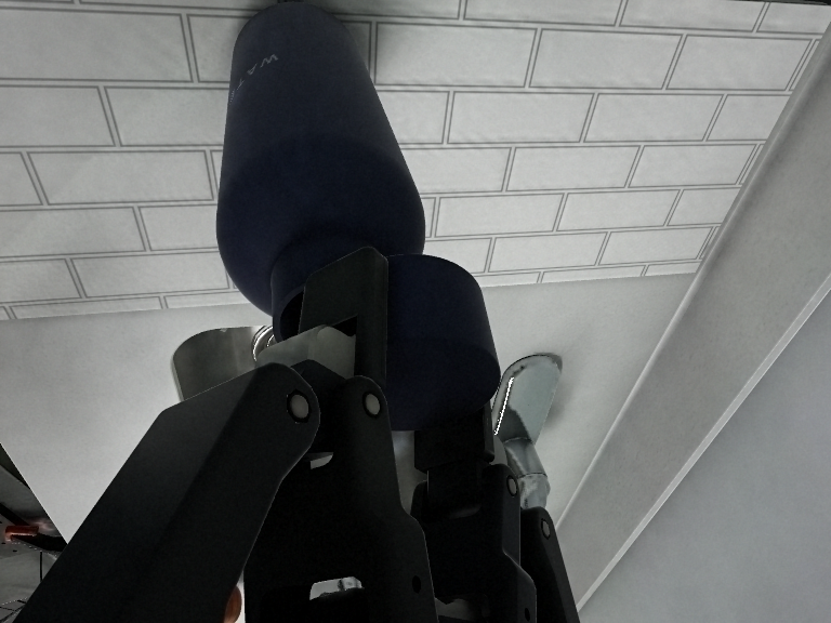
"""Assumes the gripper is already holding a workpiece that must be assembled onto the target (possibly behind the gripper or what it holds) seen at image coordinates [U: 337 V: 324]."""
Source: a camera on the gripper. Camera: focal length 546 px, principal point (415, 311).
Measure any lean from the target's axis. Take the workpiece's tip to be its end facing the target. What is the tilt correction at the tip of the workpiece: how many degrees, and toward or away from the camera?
7° away from the camera
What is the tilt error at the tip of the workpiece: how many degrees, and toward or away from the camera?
7° toward the camera
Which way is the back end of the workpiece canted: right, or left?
It's canted left.
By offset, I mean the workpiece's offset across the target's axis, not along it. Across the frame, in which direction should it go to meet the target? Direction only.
left
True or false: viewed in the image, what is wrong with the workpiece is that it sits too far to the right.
True
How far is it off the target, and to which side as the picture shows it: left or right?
19.8 mm to the right
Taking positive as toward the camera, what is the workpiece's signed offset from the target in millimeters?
+8.1 mm
